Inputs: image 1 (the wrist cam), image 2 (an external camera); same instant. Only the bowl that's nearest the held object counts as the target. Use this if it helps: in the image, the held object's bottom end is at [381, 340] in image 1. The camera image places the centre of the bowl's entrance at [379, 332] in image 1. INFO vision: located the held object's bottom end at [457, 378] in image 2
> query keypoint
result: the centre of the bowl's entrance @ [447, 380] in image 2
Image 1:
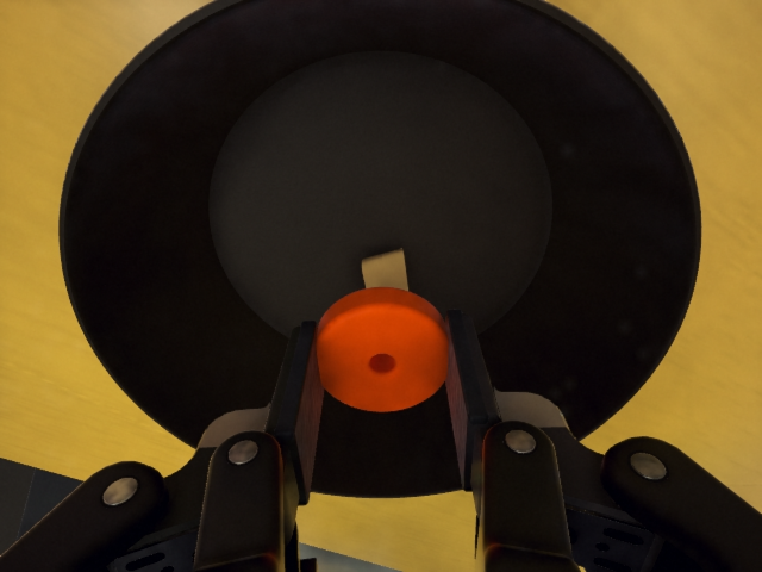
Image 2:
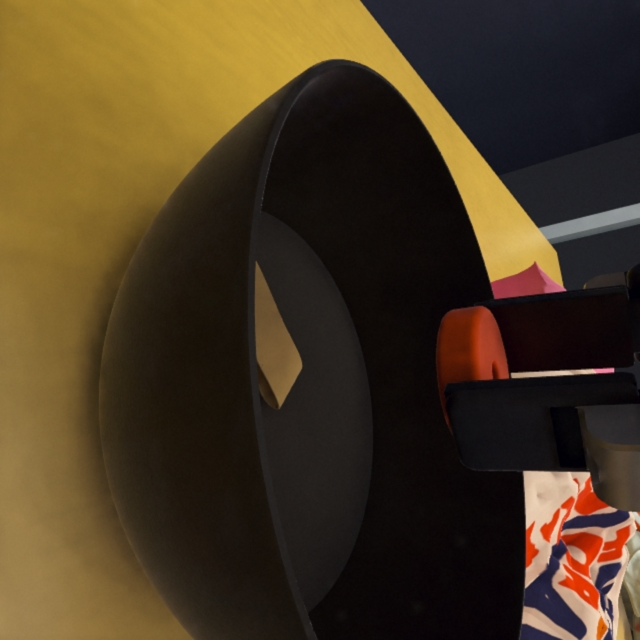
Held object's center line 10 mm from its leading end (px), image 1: [382, 364]
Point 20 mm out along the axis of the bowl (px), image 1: [379, 385]
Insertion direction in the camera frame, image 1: [0.00, -0.56, 0.83]
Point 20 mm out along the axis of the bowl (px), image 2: [524, 370]
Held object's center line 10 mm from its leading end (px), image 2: [495, 375]
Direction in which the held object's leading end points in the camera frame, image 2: [-0.86, 0.13, 0.49]
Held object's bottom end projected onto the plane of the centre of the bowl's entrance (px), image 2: [446, 379]
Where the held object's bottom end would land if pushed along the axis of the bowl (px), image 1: [381, 333]
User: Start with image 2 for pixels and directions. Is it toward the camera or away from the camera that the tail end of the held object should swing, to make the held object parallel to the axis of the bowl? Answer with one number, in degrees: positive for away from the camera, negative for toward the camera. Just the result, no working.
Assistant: -1
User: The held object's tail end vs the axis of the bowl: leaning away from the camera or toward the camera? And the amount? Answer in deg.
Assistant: 1° away
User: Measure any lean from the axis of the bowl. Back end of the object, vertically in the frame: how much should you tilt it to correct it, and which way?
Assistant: 3°, up
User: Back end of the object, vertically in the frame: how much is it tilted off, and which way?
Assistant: 3°, down
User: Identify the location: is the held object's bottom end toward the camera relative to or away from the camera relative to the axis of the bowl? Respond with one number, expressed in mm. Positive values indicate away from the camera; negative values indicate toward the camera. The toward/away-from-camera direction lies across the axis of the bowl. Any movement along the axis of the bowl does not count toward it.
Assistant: -0.7
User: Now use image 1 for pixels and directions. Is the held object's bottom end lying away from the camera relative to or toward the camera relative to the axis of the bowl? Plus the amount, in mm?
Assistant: 0.5 mm away
